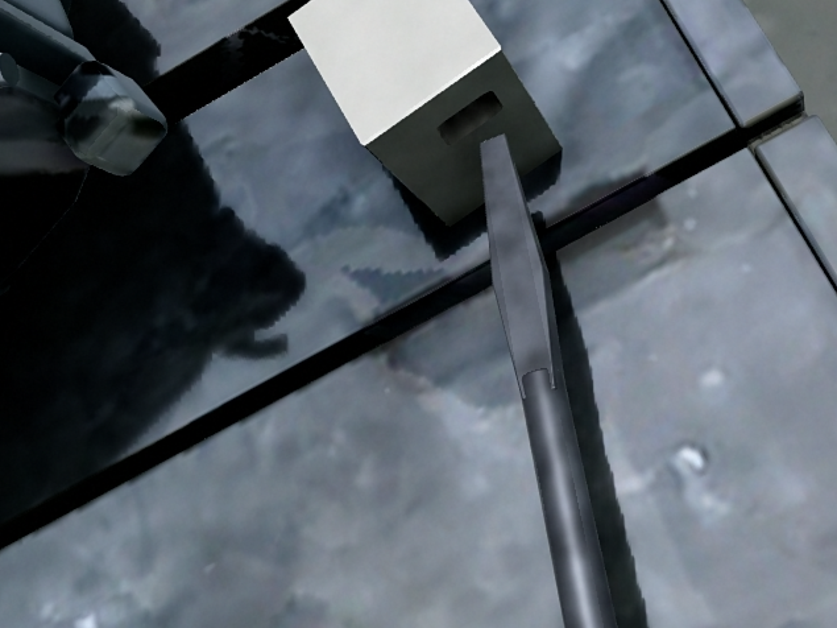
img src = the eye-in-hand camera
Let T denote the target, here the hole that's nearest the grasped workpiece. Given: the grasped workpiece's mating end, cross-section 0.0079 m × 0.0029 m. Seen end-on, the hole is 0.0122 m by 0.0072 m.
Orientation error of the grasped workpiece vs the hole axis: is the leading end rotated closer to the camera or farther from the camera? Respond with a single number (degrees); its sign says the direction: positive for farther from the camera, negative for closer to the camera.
9

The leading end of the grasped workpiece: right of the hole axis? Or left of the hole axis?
right

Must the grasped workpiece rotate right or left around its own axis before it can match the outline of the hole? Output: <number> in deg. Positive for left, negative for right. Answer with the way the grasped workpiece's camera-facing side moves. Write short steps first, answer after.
Across its leading end, its midline runs from (479, 144) to (505, 133)
Matched to the hole, that would run from (479, 144) to (506, 133)
So it's rolled about 1° left
Answer: -1

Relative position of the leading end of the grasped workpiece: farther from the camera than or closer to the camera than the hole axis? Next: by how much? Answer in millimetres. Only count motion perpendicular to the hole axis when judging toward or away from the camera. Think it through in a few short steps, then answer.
Leading end at (492, 139), hole at (469, 118)
Gap along the axis ≈ 4.2 mm
Pushed straight in, it lands at (481, 122)
Its miss has a component of 10.0 px farther from the camera
Scale that way ≈ 3.27 px/mm
Offset = 10.0 / 3.27 = 3.1 mm
Answer: 3.1 mm farther

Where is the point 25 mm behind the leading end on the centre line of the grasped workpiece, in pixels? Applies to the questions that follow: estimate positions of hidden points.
(515, 254)

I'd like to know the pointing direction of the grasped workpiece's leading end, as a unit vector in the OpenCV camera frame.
[-0.19, -0.84, 0.50]

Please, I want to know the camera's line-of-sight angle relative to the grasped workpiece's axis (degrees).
50

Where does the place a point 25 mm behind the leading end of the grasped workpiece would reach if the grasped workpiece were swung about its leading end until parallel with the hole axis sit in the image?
(562, 244)

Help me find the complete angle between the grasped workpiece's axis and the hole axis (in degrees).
19
